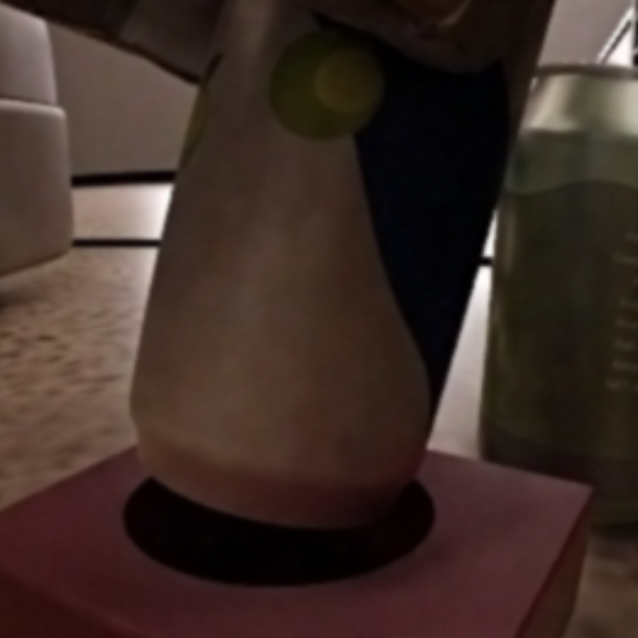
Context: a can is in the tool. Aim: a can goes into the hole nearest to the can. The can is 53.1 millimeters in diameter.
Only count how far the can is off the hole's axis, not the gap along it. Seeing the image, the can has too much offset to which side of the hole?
The left

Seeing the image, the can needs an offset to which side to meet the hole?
The right

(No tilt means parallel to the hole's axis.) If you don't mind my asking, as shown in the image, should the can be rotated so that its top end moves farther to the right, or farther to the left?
Its top end should move 13° farther to the left.

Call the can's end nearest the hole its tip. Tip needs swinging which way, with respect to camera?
Away from the camera.

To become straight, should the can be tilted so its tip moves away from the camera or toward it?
It should be tilted so its tip moves away from the camera.
